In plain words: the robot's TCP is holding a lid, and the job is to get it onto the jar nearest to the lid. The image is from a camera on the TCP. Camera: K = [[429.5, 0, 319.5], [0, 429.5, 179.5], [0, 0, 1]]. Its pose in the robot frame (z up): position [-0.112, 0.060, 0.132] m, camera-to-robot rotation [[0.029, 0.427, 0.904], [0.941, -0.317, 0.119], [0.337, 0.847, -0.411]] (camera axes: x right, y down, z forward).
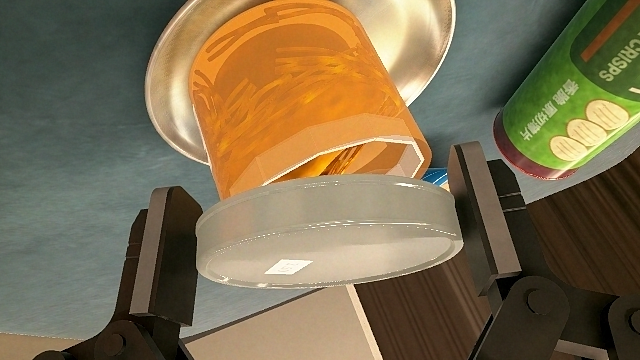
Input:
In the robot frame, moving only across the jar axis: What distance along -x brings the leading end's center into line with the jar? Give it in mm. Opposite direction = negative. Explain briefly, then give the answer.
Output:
Move right ≈ 5.8 mm, along [-0.13, 0.99, 0.00]
Move to the far side ≈ 18.9 mm, along [0.99, 0.13, 0.00]
x: 5.8 × -0.13 + 18.9 × 0.99 = 18.0 mm
Answer: -18.0
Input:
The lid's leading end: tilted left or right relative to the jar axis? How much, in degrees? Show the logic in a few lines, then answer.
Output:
Leading end at [327, 226]
10 mm back along its center line: [329, 255]
If it were straight, that would be at [337, 253]
The difference has a component of 7.9 px left
At about 3.06 px/mm, that's 7.9 / 3.06 = 2.6 mm
Its tail end leans asin(2.6 / 10) = 15° that way, so its leading end points right
Answer: right, 15°
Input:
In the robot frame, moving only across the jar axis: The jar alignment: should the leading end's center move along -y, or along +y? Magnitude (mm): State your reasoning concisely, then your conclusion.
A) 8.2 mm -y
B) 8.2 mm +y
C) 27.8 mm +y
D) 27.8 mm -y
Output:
Move right ≈ 5.8 mm, along [-0.13, 0.99, 0.00]
Move to the far side ≈ 18.9 mm, along [0.99, 0.13, 0.00]
y: 5.8 × 0.99 + 18.9 × 0.13 = 8.2 mm
Answer: B
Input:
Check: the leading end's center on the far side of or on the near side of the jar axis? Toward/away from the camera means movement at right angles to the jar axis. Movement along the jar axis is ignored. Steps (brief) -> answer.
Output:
Leading end at [327, 226], jar at [333, 197]
Gap along the axis ≈ 16.3 mm
Pushed straight on, it lands at [311, 185]
Its miss has a component of 19.6 px to the near side
Scale that way ≈ 1.04 px/mm
Offset = 19.6 / 1.04 = 18.8 mm
Answer: near side
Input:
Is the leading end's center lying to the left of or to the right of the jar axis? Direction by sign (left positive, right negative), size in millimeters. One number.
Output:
+5.8
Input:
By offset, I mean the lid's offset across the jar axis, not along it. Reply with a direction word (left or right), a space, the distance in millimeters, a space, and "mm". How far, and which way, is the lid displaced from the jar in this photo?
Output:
left 5.8 mm
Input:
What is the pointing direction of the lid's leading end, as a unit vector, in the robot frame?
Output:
[-0.03, 0.26, -0.97]
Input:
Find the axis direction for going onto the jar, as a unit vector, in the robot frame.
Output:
[0.00, 0.00, -1.00]
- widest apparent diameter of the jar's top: 199 px
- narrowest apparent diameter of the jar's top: 74 px
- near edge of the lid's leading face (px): [304, 177]
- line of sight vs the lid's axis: 73°
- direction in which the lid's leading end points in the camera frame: [-0.08, -0.91, 0.40]
